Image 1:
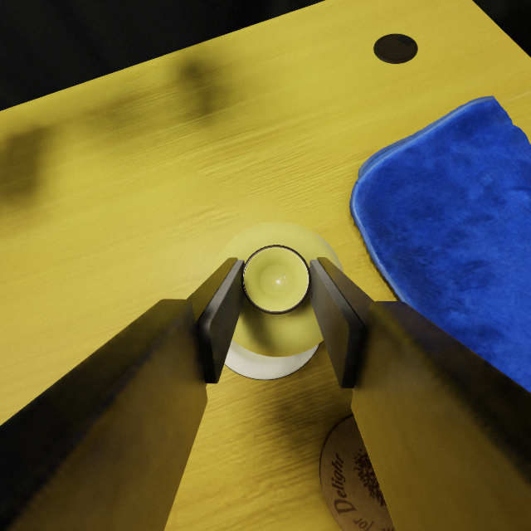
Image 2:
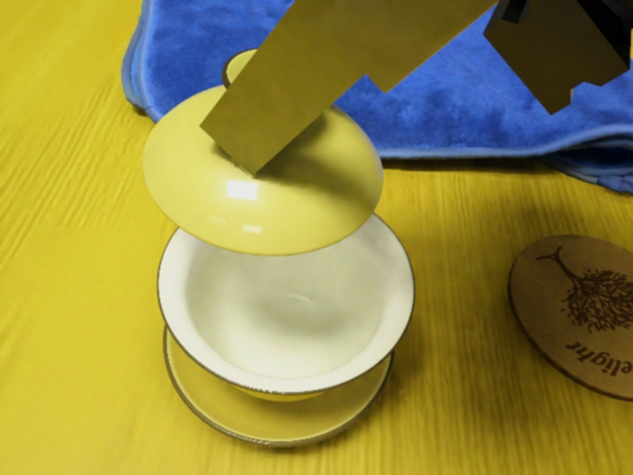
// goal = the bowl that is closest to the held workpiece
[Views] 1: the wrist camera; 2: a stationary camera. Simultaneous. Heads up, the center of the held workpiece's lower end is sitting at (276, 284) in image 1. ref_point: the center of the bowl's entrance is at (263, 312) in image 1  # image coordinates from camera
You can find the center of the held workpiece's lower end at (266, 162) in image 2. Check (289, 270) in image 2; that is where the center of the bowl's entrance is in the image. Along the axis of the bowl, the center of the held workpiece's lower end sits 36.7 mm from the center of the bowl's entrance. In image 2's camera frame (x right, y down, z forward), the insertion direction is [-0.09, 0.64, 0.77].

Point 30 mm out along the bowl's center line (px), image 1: (259, 312)
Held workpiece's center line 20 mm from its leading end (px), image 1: (276, 281)
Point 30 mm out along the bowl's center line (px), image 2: (294, 214)
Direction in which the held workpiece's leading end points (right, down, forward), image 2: [-0.15, 0.63, 0.77]
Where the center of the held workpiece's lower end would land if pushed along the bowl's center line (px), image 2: (264, 236)
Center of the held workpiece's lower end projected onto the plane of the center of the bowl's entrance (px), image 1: (277, 291)

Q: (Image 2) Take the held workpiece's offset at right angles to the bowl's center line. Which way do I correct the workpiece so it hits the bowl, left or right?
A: right

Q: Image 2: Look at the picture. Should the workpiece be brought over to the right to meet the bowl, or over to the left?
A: right

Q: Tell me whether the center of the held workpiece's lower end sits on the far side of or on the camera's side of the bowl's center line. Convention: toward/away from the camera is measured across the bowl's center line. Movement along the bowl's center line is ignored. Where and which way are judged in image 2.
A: Far side

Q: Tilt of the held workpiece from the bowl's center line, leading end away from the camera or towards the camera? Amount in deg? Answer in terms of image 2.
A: 1 deg away

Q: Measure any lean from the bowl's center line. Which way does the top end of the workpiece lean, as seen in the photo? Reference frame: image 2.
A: Right
